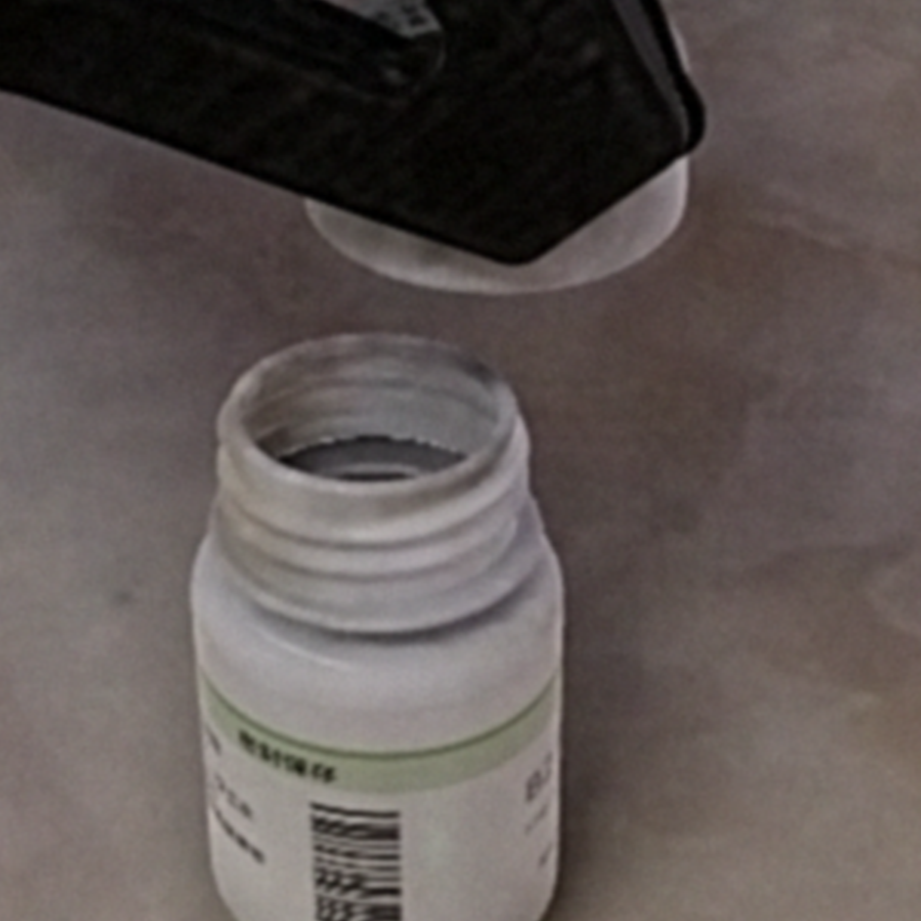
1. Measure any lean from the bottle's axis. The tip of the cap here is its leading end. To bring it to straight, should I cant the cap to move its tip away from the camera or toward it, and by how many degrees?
Tip toward the camera, 4°
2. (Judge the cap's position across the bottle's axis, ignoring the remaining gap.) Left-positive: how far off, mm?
-9.1 mm
